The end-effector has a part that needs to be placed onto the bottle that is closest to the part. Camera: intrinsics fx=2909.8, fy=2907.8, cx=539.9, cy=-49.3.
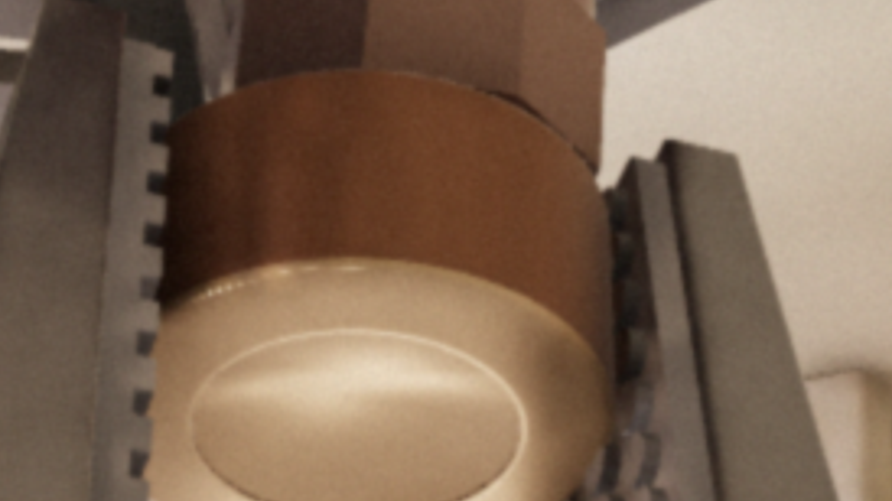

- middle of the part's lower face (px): [363, 225]
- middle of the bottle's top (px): [400, 178]
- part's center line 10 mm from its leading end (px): [358, 363]
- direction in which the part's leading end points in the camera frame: [-0.01, -0.72, 0.69]
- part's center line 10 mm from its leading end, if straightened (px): [348, 376]
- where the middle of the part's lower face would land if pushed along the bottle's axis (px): [368, 176]
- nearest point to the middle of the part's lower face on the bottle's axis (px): [396, 227]
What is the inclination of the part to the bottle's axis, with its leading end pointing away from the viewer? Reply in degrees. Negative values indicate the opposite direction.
8
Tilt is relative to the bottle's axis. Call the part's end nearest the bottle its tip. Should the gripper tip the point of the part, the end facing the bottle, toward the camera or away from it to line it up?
Toward the camera
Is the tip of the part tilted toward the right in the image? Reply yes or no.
no
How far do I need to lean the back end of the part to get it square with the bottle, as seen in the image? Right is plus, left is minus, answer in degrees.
-3°
